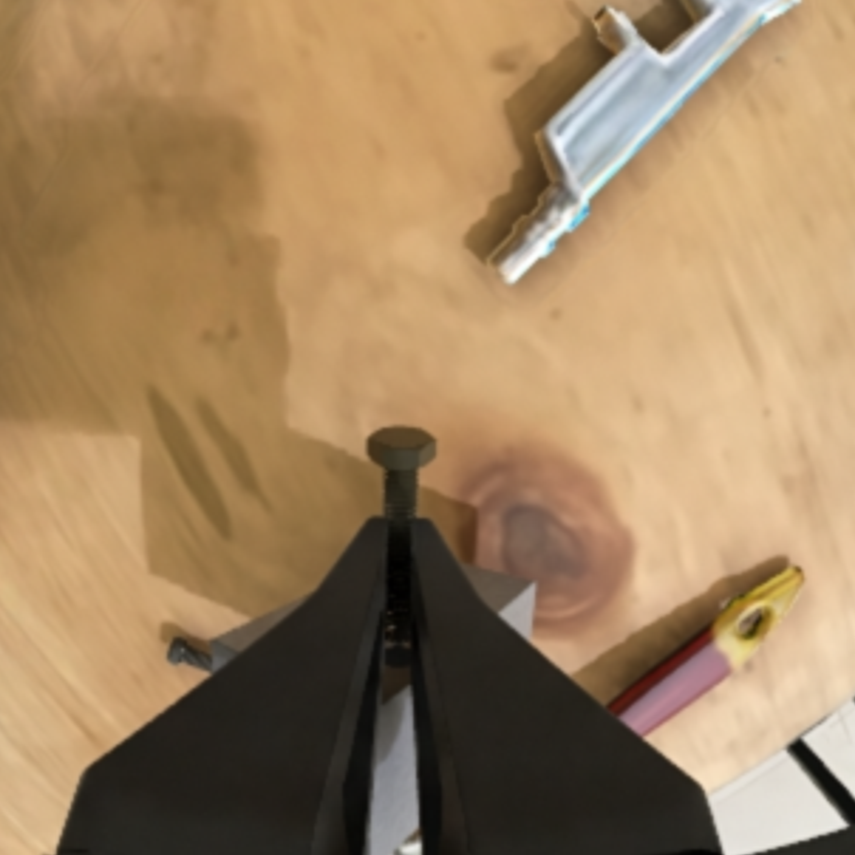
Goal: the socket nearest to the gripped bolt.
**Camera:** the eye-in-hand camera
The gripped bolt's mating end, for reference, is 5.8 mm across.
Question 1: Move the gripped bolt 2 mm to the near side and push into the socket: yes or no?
No. Swing the gripped bolt's tail end 9° to the far side, pivoting on its leading end. Then make that move, and slide it straight in.
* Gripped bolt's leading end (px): (397, 636)
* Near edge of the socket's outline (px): (398, 667)
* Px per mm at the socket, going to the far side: 2.7
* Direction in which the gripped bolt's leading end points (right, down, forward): [-0.04, 0.97, 0.22]
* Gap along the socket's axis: 4 mm
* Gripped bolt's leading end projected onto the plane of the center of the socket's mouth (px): (397, 652)
